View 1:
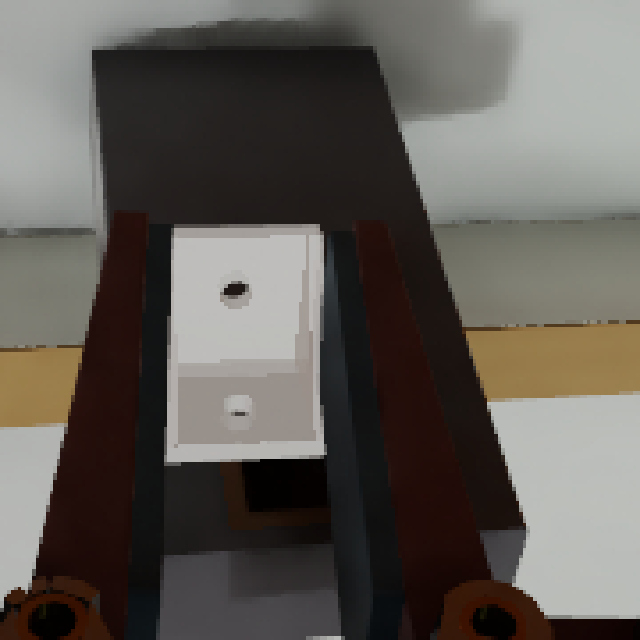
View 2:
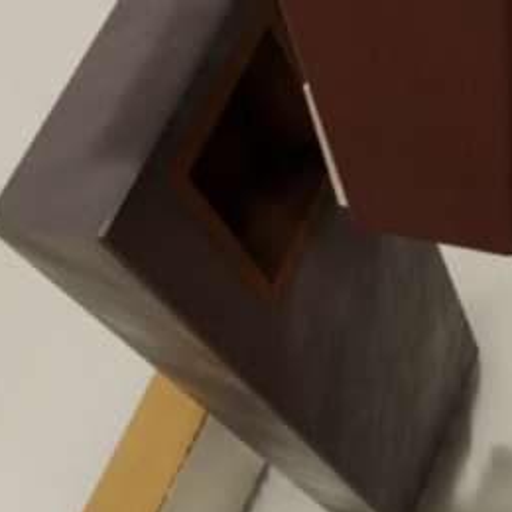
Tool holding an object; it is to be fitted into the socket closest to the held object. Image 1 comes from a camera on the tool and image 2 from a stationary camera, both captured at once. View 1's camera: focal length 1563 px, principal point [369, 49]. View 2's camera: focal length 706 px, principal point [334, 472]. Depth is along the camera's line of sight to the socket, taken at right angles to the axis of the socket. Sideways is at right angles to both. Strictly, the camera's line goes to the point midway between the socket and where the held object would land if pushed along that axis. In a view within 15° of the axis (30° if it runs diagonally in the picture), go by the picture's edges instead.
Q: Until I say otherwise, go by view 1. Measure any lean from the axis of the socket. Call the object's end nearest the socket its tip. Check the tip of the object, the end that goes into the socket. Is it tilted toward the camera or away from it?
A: Toward the camera
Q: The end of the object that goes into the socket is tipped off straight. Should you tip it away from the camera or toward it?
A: away
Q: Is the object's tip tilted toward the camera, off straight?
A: Yes.
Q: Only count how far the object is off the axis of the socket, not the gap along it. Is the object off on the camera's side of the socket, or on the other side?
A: the camera's side
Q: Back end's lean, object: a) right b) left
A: b
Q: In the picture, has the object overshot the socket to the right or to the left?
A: It has overshot to the left.
